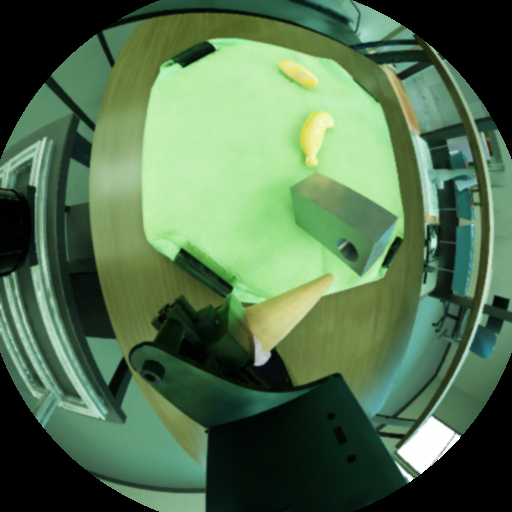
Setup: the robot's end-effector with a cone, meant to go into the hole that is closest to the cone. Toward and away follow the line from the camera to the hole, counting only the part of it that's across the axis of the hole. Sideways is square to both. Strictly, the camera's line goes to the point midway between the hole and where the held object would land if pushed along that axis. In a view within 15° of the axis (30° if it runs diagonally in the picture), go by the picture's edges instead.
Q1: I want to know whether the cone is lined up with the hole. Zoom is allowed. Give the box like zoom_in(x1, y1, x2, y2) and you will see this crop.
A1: zoom_in(260, 210, 410, 360)
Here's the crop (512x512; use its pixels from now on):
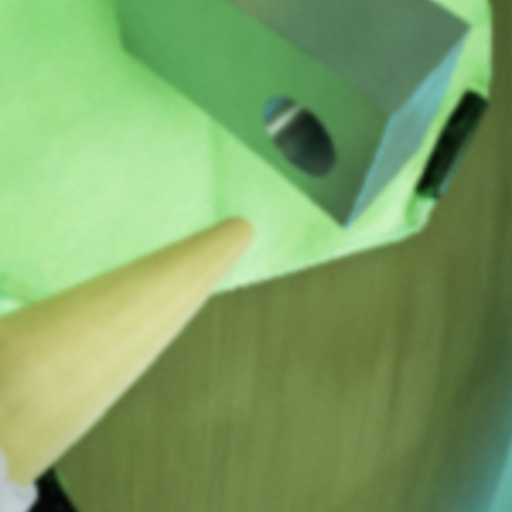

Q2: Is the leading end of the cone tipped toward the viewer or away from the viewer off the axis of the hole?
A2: Toward

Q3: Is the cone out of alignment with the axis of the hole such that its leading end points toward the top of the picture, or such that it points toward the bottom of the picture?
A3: Down

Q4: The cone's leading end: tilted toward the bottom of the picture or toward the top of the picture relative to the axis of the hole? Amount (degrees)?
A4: Down, 4°

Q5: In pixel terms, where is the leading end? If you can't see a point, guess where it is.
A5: (250, 223)

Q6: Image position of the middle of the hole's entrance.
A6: (298, 137)

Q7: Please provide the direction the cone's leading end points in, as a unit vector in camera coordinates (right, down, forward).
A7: [0.83, -0.55, 0.04]

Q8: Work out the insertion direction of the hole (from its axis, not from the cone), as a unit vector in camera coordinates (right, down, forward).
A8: [0.80, -0.58, 0.15]

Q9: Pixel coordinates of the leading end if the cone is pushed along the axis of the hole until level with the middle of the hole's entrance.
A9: (317, 160)
